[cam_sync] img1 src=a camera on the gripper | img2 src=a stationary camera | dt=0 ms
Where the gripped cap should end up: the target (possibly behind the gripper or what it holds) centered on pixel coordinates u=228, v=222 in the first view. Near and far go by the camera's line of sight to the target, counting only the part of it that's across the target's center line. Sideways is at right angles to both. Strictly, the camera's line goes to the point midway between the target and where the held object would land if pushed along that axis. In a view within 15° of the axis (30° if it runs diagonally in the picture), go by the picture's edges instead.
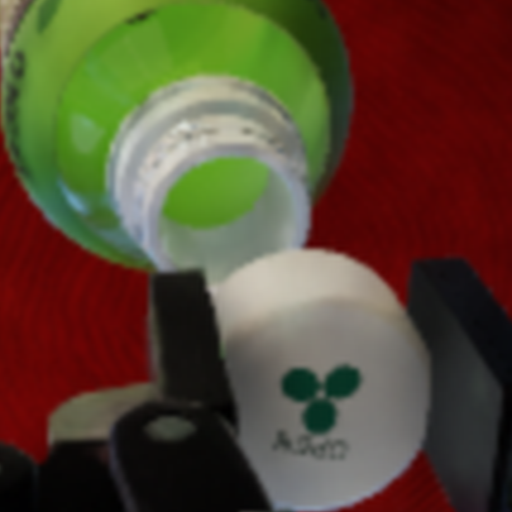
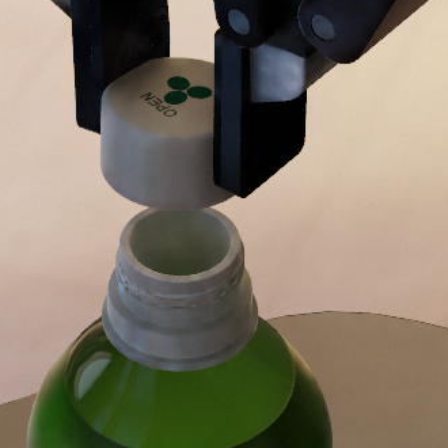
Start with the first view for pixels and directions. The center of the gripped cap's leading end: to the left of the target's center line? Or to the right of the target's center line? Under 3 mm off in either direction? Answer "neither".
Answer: neither
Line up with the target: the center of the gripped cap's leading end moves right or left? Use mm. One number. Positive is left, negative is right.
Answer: 2
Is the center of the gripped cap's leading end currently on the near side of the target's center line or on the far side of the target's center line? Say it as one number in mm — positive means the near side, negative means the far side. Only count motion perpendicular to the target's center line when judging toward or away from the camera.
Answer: -9
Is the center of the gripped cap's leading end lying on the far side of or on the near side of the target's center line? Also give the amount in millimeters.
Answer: 9 mm to the far side
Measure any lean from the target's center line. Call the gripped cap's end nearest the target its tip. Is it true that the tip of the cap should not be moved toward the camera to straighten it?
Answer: No
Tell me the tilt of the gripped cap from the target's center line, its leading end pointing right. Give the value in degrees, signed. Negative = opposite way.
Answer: 0
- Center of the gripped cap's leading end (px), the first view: [297, 353]
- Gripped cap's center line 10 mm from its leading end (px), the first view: [310, 385]
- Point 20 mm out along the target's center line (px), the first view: [252, 280]
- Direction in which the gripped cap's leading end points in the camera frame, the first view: [0.00, -0.25, 0.97]
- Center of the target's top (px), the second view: [180, 240]
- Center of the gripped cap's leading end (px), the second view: [176, 169]
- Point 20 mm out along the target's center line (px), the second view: [180, 166]
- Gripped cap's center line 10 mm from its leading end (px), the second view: [177, 127]
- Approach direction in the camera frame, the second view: [-0.04, 0.77, 0.64]
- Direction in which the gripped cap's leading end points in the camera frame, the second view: [-0.06, 0.82, 0.56]
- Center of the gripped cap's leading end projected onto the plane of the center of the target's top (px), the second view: [176, 270]
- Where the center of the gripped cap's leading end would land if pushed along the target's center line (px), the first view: [260, 267]
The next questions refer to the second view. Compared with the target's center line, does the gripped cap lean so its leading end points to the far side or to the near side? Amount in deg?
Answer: 5° to the near side
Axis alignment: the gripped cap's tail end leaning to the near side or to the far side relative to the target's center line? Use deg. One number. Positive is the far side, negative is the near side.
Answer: 5
